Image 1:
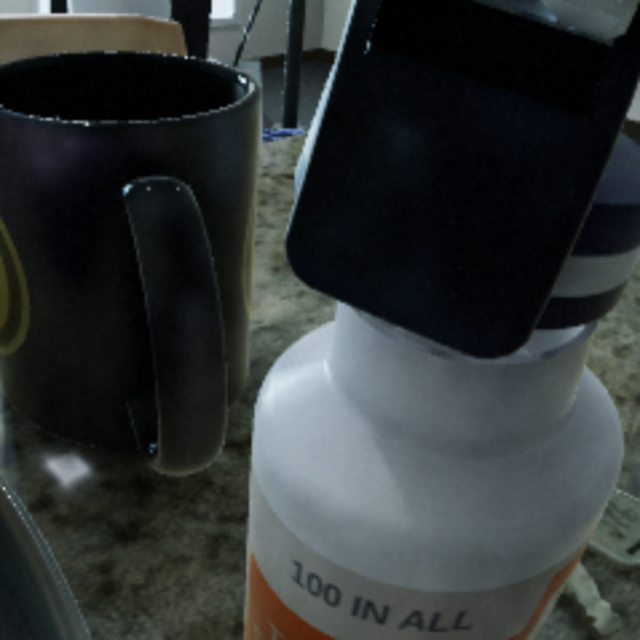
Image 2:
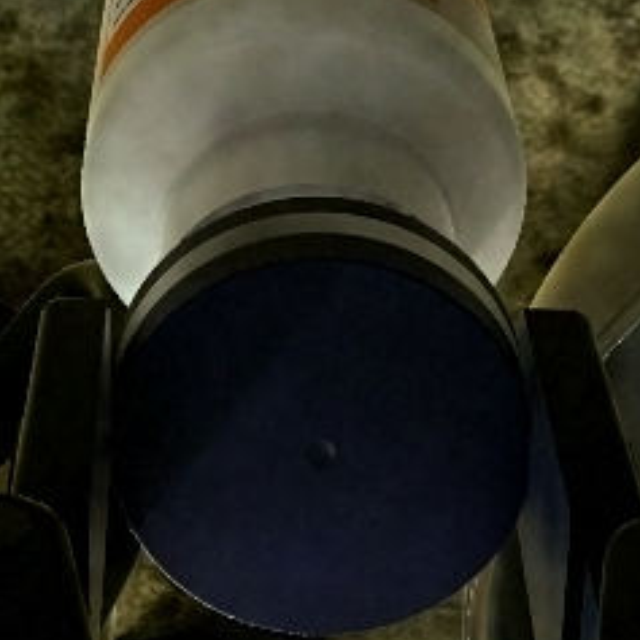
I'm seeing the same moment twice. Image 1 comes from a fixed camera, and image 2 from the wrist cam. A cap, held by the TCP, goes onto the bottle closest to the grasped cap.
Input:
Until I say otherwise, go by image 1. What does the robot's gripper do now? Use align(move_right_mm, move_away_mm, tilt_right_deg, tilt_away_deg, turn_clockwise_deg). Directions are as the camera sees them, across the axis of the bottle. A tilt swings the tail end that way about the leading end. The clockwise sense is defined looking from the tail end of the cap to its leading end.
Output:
align(2.4, 0.1, -12, 1, 0)
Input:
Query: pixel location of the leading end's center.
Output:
(463, 221)
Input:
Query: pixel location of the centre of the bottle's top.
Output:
(472, 285)
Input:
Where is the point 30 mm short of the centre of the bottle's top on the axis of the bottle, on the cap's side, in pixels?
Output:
(511, 34)
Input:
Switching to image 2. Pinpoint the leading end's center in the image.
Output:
(315, 383)
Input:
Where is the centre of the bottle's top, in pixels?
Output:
(309, 313)
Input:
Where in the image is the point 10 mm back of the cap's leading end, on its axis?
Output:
(319, 435)
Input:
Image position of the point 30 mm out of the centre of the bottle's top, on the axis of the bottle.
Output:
(321, 526)
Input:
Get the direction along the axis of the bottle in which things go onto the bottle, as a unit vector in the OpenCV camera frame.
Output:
[0.03, -0.47, 0.88]
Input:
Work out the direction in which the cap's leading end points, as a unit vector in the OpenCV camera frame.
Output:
[0.04, -0.28, 0.96]
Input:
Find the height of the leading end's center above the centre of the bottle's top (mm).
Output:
8.1
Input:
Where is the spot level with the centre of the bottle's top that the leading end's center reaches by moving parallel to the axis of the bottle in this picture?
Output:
(312, 332)
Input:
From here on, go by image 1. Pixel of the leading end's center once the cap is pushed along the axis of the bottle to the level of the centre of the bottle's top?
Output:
(452, 282)
